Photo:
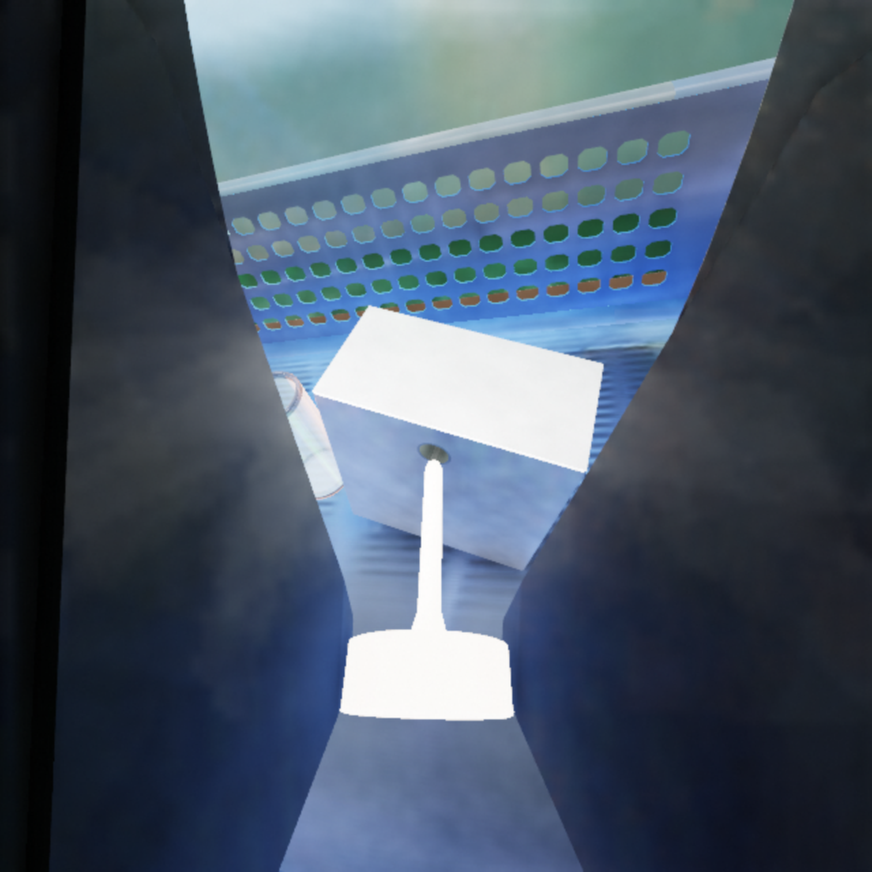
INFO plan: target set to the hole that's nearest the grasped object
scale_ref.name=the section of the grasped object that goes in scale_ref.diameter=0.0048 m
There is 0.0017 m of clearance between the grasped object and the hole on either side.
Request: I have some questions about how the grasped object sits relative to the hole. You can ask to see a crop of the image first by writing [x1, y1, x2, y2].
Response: [360, 440, 510, 590]
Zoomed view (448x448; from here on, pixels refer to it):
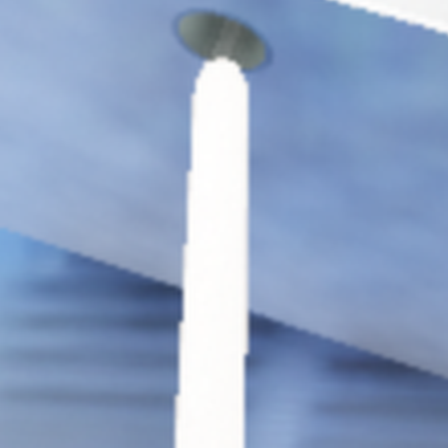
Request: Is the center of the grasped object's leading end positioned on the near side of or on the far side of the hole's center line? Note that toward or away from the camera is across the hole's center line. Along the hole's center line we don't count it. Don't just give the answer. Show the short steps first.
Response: Leading end at (221, 69), hole at (222, 41)
Gap along the axis ≈ 0.7 mm
Pushed straight in, it lands at (224, 63)
Its miss has a component of 19.4 px to the far side
Scale that way ≈ 5.6 px/mm
Offset = 19.4 / 5.6 = 3.5 mm
Final answer: far side
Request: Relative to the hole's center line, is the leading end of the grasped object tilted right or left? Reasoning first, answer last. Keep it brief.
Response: Leading end at (221, 69)
30 mm back along its center line: (211, 401)
If it were straight, that would be at (95, 382)
The difference has a component of 113.5 px right
At about 12.99 px/mm, that's 113.5 / 12.99 = 8.7 mm
Its back end leans asin(8.7 / 30) = 17° that way, so its leading end points left
Final answer: left
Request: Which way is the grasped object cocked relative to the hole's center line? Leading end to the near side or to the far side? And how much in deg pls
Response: 4° to the far side
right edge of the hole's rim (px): (265, 59)
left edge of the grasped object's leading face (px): (198, 66)
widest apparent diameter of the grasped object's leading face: 47 px
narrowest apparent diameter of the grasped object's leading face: 25 px
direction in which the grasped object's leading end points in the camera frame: [0.02, -0.81, 0.58]
